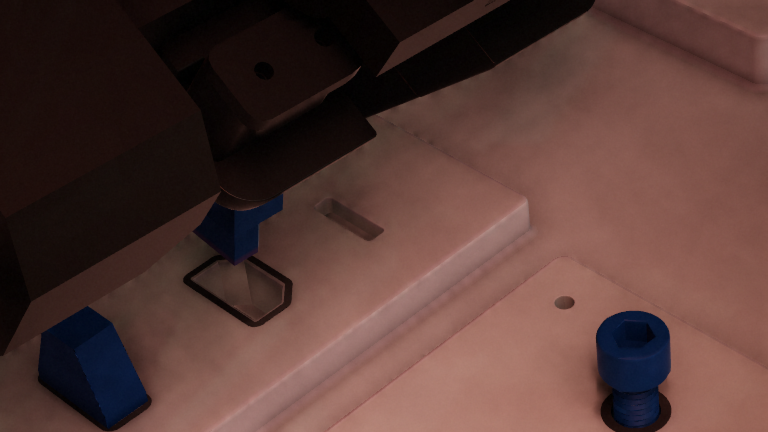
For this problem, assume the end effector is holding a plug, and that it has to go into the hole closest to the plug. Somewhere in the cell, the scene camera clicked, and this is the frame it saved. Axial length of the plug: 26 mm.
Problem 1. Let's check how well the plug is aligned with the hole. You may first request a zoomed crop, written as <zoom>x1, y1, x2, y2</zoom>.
<zoom>150, 170, 350, 370</zoom>
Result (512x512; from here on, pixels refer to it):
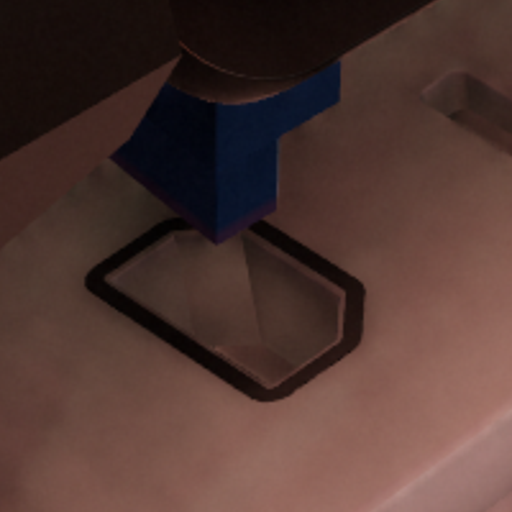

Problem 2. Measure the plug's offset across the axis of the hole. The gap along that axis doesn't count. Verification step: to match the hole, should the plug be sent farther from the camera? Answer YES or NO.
NO

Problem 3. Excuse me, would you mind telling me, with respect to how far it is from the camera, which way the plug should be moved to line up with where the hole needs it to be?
Nearer the camera

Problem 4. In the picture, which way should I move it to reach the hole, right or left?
right

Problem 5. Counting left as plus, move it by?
-2.2 mm

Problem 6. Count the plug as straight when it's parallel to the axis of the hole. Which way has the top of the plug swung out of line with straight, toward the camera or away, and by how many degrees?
Toward the camera, 4.9°

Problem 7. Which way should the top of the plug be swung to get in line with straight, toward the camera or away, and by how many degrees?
Away from the camera, 4.9°

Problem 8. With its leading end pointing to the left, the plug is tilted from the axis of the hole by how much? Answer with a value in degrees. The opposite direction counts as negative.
8.3

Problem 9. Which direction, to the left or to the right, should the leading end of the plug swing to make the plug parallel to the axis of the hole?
Right

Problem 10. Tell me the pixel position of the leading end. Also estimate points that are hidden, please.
(184, 163)

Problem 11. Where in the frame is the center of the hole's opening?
(239, 295)

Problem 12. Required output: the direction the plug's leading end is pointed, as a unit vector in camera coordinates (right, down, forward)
[-0.05, 0.73, 0.68]

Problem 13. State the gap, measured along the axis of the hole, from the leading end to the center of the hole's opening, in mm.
9.1 mm

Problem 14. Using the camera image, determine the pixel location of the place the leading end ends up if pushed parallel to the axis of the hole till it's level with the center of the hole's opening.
(202, 254)
